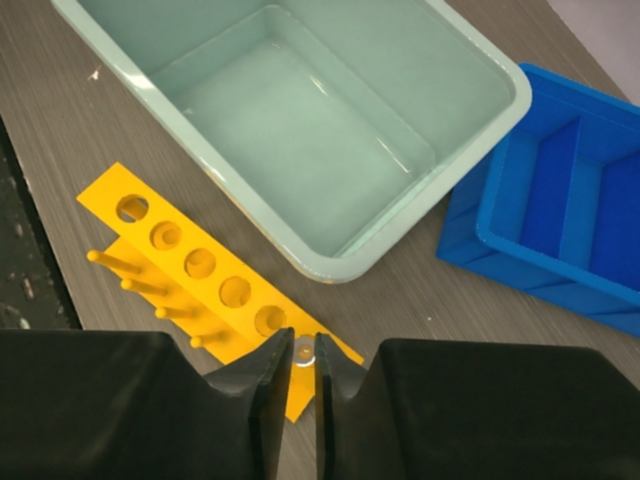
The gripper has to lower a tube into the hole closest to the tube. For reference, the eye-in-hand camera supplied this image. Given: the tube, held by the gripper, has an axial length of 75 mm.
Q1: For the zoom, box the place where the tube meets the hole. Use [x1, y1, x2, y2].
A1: [230, 290, 330, 390]
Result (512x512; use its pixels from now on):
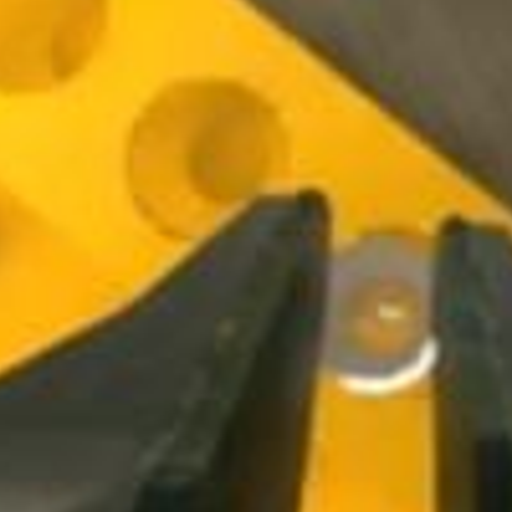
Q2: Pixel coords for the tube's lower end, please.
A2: (386, 316)
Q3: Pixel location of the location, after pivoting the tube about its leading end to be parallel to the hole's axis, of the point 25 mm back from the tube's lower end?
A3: (400, 336)
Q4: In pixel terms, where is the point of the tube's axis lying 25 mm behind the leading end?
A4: (383, 315)
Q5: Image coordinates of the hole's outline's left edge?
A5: (315, 312)
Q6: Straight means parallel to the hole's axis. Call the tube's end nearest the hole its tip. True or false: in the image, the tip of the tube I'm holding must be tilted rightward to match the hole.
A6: False
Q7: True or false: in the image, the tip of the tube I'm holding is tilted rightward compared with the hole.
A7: True
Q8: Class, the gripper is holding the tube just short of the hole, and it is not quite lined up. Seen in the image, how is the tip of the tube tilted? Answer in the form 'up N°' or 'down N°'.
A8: down 5.0°
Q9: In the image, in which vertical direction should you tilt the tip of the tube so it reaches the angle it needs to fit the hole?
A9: Up
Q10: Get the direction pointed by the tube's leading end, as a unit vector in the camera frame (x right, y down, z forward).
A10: [-0.03, 0.34, 0.94]
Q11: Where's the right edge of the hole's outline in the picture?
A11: (480, 310)
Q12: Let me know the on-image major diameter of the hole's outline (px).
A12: 174 px
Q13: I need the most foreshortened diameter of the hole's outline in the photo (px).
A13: 163 px
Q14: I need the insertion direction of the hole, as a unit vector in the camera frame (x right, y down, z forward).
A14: [-0.11, 0.25, 0.96]
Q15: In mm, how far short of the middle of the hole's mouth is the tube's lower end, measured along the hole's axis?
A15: Can't tell exactly from nearly end-on: roughly 4 to 27 mm. A look from the side would settle it.
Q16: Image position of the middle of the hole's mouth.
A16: (398, 311)
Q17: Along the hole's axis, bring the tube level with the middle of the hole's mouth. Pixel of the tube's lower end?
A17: (382, 310)
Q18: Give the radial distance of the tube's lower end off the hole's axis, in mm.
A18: 2.1 mm
